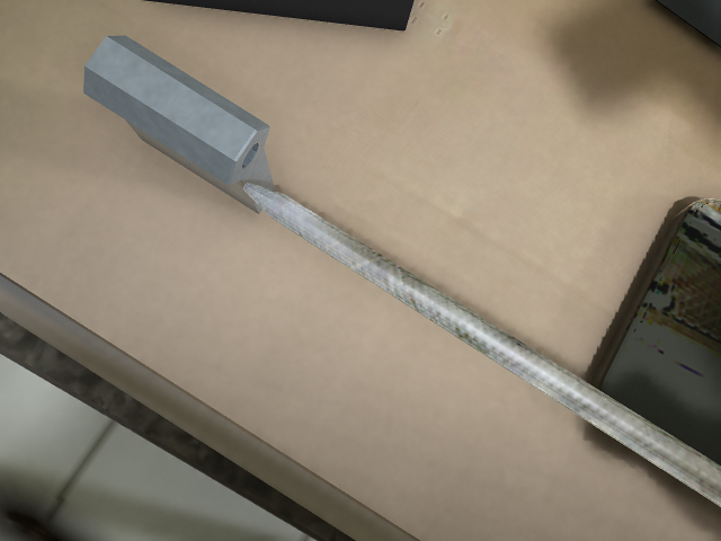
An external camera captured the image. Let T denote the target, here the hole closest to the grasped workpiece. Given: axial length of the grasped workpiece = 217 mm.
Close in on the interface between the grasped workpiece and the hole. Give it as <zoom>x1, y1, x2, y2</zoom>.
<zoom>220, 90, 380, 250</zoom>
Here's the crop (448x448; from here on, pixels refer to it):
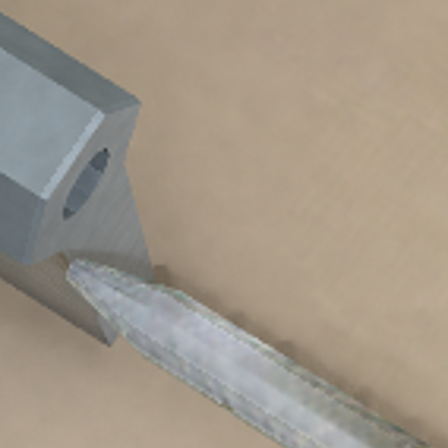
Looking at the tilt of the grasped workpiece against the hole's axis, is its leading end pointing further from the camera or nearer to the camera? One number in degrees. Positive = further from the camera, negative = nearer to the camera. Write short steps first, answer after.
If it were straight, the grasped workpiece would be seen about 77° from end-on
It's seen about 58° from end-on
Its tail end leans 77 - 58 = 19° nearer to the camera, so its leading end points further from the camera
=> 19
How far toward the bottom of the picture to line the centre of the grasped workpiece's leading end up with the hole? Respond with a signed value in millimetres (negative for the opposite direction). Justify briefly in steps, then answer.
Leading end at (75, 270), hole at (85, 184)
Gap along the axis ≈ 3.0 mm
Pushed straight in, it lands at (41, 248)
Its miss has a component of 78.4 px toward the bottom of the picture
Scale that way ≈ 13.43 px/mm
Offset = 78.4 / 13.43 = 5.8 mm
=> -5.8
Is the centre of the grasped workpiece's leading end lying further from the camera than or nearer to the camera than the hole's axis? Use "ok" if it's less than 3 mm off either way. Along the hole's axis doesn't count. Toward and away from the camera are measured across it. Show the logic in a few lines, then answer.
Leading end at (75, 270), hole at (85, 184)
Gap along the axis ≈ 3.0 mm
Pushed straight in, it lands at (41, 248)
Its miss has a component of 3.2 px nearer to the camera
Scale that way ≈ 3.34 px/mm
Offset = 3.2 / 3.34 = 1.0 mm
=> ok
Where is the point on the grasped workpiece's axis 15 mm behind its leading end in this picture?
(227, 365)
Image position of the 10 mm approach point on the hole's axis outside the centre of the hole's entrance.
(198, 254)
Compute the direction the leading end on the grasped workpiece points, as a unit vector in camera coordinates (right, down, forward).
[-0.78, -0.50, 0.38]
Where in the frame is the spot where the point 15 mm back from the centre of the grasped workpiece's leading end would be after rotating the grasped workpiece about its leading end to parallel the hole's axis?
(245, 377)
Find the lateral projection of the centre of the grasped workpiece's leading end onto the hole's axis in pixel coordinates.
(119, 205)
